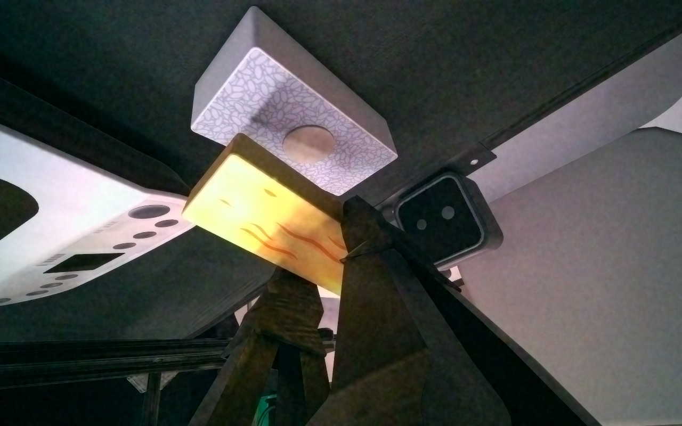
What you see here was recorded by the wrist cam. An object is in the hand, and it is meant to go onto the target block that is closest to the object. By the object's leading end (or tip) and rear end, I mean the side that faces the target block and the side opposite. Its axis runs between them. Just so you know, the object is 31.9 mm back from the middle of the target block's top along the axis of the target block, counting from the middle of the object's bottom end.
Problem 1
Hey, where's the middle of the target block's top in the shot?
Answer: (309, 146)

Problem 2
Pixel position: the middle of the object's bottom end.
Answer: (321, 229)

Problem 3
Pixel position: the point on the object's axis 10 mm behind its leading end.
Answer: (322, 253)

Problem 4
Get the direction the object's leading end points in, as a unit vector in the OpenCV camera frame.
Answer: [-0.07, -0.66, 0.75]

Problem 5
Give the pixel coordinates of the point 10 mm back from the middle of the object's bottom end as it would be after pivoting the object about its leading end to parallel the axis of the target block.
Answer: (325, 258)

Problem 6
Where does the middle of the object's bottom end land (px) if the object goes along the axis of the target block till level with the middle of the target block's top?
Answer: (310, 154)

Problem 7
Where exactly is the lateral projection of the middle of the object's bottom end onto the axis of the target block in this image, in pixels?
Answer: (320, 223)

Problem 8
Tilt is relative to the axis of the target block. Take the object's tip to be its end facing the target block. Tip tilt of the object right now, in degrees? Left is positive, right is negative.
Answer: -5°

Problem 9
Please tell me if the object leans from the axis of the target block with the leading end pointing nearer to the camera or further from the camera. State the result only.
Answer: Further

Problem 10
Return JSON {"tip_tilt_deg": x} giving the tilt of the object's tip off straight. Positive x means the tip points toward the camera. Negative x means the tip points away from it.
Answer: {"tip_tilt_deg": -18}

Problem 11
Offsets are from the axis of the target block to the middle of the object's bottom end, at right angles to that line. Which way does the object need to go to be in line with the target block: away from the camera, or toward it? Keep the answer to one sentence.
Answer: It needs to go toward the camera.

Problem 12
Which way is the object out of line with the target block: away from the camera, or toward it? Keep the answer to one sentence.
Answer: It is out of line away from the camera.
